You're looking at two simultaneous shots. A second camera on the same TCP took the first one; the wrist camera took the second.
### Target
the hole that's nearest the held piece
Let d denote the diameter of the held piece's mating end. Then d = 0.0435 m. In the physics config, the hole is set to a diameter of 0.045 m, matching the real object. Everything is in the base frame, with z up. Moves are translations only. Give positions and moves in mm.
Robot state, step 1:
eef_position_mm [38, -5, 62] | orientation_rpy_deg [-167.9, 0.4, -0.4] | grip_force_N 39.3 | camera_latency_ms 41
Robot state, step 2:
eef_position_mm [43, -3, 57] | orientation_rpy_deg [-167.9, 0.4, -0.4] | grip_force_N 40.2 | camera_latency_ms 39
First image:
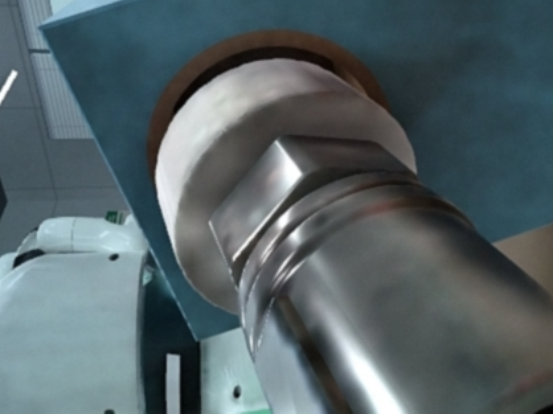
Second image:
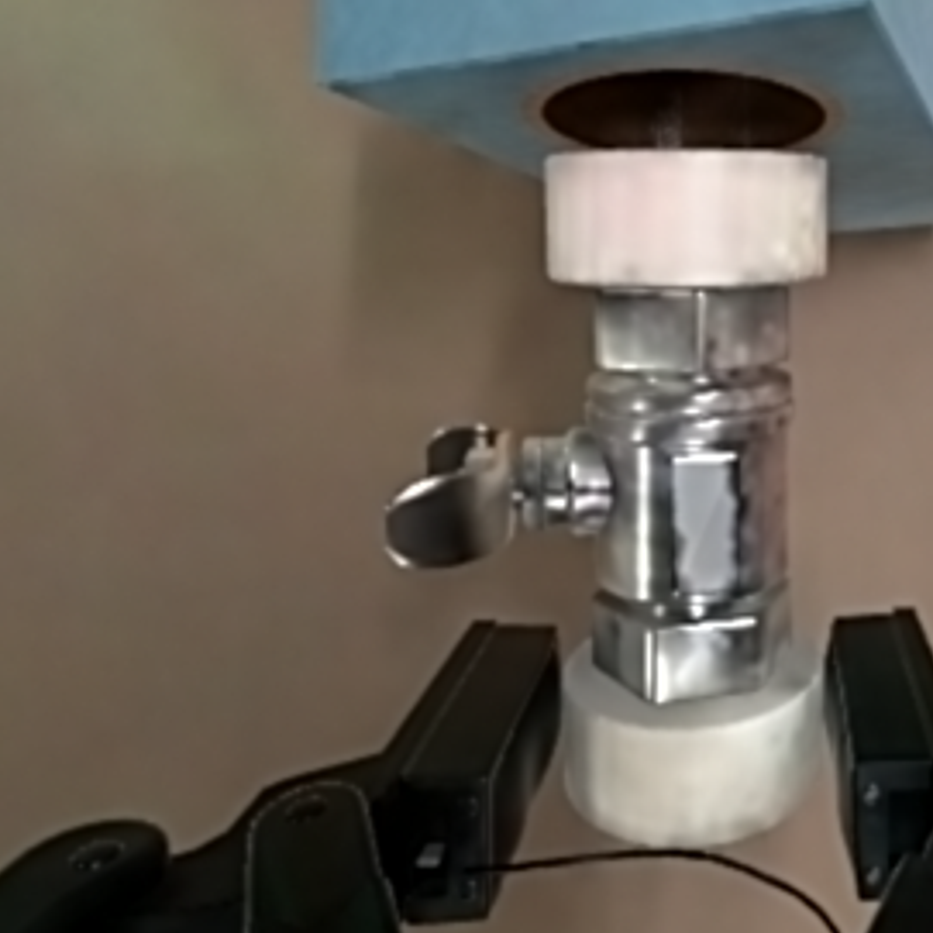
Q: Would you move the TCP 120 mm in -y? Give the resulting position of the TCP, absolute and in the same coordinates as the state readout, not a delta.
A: [43, -123, 57]
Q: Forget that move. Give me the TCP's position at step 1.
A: [38, -5, 62]
